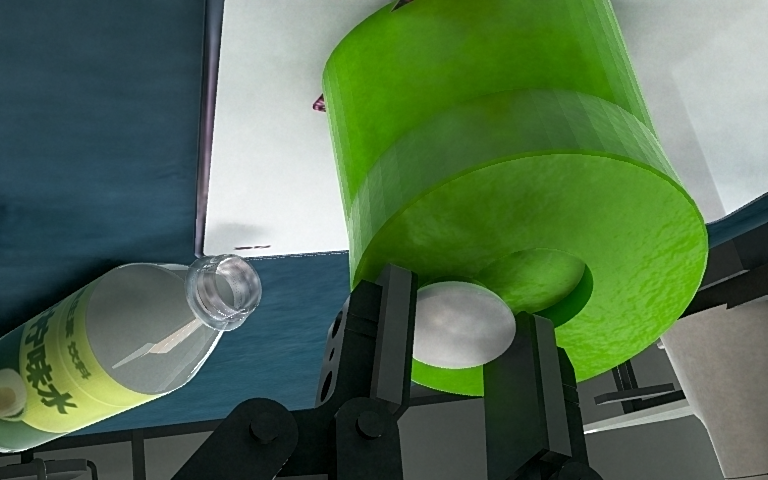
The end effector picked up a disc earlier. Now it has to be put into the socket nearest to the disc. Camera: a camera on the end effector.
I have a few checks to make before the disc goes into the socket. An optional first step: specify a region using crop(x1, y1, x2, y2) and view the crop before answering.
crop(210, 40, 630, 460)
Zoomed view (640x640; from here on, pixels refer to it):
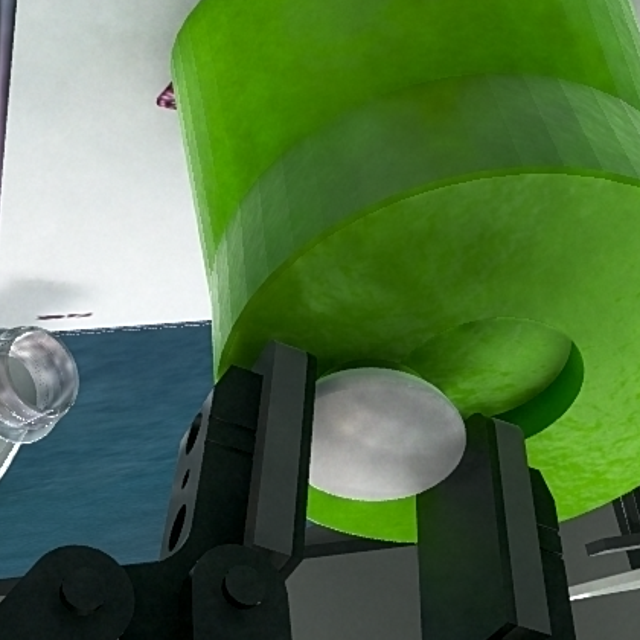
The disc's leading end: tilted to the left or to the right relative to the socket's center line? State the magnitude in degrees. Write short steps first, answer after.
Leading end at [371, 401]
10 mm back along its center line: [371, 450]
If it were straight, that would be at [380, 450]
The difference has a component of 8.8 px to the left
At about 6.61 px/mm, that's 8.8 / 6.61 = 1.3 mm
Its back end leans asin(1.3 / 10) = 7° that way, so its leading end points to the right
Answer: right, 7 deg
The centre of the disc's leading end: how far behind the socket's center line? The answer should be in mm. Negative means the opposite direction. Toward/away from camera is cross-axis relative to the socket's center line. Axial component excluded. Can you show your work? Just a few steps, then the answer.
Leading end at [371, 401], socket at [484, 389]
Gap along the axis ≈ 1.9 mm
Pushed straight in, it lands at [369, 392]
Its miss has a component of 22.4 px toward the viewer
Scale that way ≈ 4.13 px/mm
Offset = 22.4 / 4.13 = 5.4 mm
Answer: -5.4
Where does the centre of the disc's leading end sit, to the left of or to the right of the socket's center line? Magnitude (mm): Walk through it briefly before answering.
Leading end at [371, 401], socket at [484, 389]
Gap along the axis ≈ 1.9 mm
Pushed straight in, it lands at [369, 392]
Its miss has a component of 112.9 px to the left
Scale that way ≈ 6.3 px/mm
Offset = 112.9 / 6.3 = 17.9 mm
Answer: left, 17.9 mm
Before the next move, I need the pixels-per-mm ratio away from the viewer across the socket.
4.1
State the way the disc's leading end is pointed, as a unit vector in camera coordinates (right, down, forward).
[0.07, -0.68, 0.73]
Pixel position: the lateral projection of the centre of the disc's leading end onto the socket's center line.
[487, 398]
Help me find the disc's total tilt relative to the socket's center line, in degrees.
8 deg
